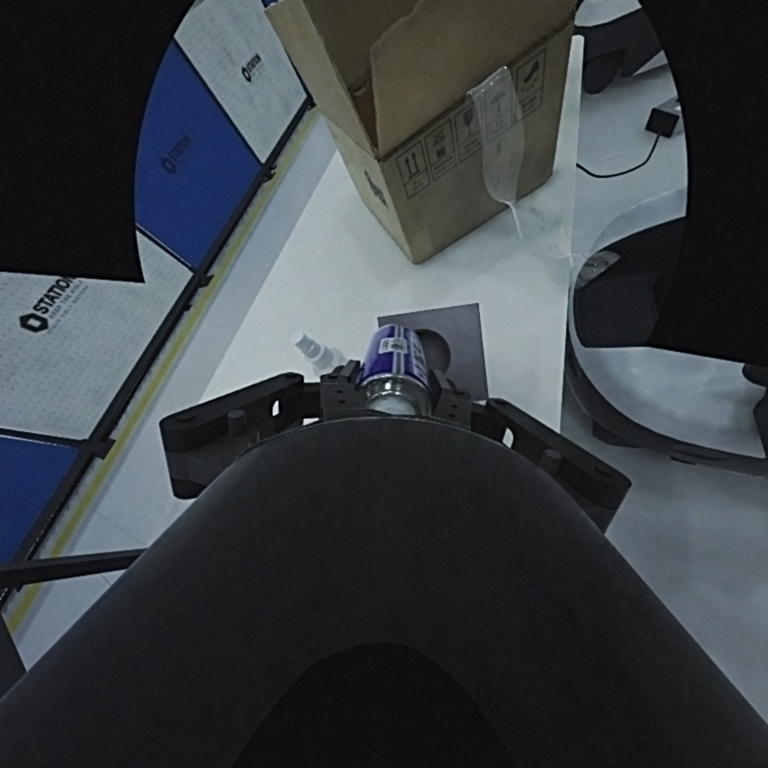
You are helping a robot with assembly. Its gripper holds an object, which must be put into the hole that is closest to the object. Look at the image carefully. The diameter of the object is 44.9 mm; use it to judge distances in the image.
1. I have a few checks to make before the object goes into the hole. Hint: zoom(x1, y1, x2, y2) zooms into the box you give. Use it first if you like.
zoom(260, 190, 490, 420)
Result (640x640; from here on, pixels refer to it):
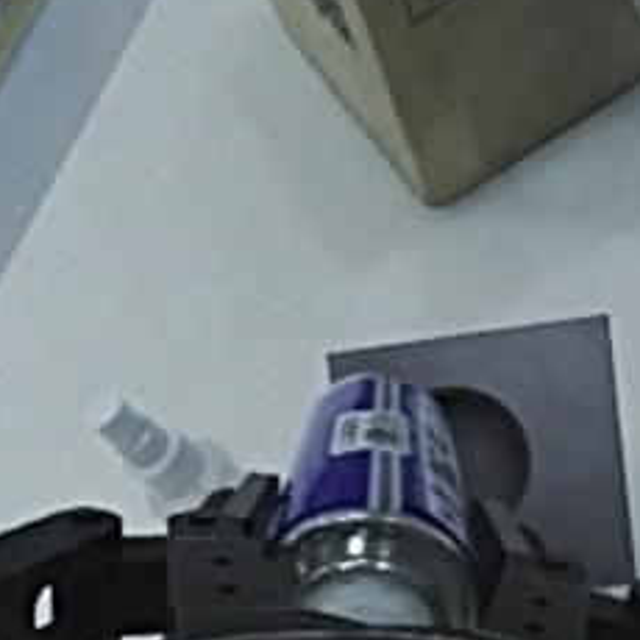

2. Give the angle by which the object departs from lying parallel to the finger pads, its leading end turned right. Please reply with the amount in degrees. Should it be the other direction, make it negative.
0

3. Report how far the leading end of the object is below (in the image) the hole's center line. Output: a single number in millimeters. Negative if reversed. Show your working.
Leading end at (375, 445), hole at (451, 465)
Gap along the axis ≈ 13.0 mm
Pushed straight in, it lands at (375, 448)
Its miss has a component of 17.8 px up in the image
Scale that way ≈ 3.18 px/mm
Offset = 17.8 / 3.18 = 5.6 mm
=> -5.6

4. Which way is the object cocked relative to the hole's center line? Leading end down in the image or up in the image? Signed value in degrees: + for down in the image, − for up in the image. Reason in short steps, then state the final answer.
Leading end at (375, 445)
50 mm back along its center line: (370, 523)
If it were straight, that would be at (375, 430)
The difference has a component of 92.1 px down in the image
At about 4.32 px/mm, that's 92.1 / 4.32 = 21.3 mm
Its tail end leans asin(21.3 / 50) = 25° that way, so its leading end points up in the image
=> -25
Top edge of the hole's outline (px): (452, 386)
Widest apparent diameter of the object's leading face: 149 px
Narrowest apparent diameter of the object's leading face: 139 px
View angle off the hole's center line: 6 degrees
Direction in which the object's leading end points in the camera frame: [0.06, -0.48, 0.87]
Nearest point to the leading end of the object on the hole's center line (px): (456, 463)
